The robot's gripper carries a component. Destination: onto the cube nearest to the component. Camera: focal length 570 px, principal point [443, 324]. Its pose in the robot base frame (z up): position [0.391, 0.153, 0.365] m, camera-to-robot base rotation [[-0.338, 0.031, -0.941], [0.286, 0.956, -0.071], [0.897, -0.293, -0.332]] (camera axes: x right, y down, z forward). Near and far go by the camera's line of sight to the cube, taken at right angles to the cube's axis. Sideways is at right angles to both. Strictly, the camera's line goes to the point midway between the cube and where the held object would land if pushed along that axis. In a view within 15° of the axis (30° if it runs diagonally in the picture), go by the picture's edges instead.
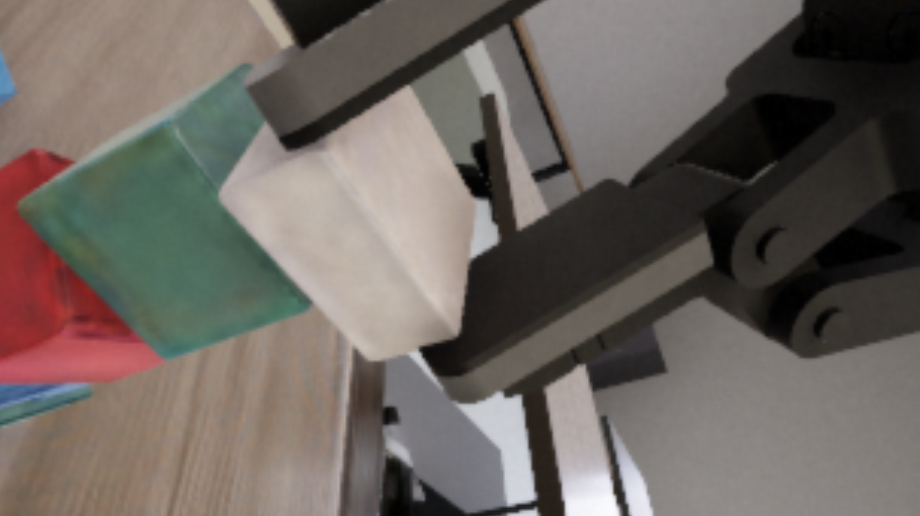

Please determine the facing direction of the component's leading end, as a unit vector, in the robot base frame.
[-0.09, -0.06, -0.99]
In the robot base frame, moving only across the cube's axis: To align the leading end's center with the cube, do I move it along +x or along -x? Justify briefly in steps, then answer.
Move toward the bottom of the picture ≈ -7.9 mm, along [-0.37, 0.93, 0.00]
Move to the far side ≈ 6.3 mm, along [-0.93, -0.37, 0.00]
x: -7.9 × -0.37 + 6.3 × -0.93 = -2.9 mm
Final answer: -x
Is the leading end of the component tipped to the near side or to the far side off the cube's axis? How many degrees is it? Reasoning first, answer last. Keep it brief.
Leading end at [330, 221]
10 mm back along its center line: [390, 197]
If it were straight, that would be at [392, 194]
The difference has a component of 2.7 px to the near side
At about 2.57 px/mm, that's 2.7 / 2.57 = 1.1 mm
Its rear end leans asin(1.1 / 10) = 6° that way, so its leading end points to the far side
Final answer: 6° to the far side
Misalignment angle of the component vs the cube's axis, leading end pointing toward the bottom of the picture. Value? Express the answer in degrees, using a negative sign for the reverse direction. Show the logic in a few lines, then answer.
Leading end at [330, 221]
10 mm back along its center line: [390, 197]
If it were straight, that would be at [392, 194]
The difference has a component of 1.4 px toward the bottom of the picture
At about 7.74 px/mm, that's 1.4 / 7.74 = 0.2 mm
Its rear end leans asin(0.2 / 10) = 1° that way, so its leading end points toward the top of the picture
Final answer: -1
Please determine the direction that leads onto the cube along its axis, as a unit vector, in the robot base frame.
[0.00, 0.00, -1.00]
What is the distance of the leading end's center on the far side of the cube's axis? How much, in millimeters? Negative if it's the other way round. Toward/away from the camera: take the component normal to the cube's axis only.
-6.3
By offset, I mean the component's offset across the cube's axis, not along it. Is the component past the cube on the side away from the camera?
No
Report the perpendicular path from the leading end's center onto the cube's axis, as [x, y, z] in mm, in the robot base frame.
[-2.9, -9.7, 0.0]
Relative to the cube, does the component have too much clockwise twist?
No.
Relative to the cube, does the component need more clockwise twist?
Yes.
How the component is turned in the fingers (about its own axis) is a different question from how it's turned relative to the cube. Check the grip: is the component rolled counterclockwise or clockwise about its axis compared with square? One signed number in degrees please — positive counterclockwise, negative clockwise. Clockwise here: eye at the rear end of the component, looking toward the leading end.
+8
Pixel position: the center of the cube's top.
[281, 180]
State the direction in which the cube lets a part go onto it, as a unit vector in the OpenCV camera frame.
[-0.90, 0.29, 0.33]
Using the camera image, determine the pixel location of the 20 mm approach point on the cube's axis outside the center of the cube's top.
[397, 126]
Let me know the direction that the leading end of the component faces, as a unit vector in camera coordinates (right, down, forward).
[-0.88, 0.24, 0.42]
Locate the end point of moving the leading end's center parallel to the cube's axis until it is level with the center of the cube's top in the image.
[286, 239]
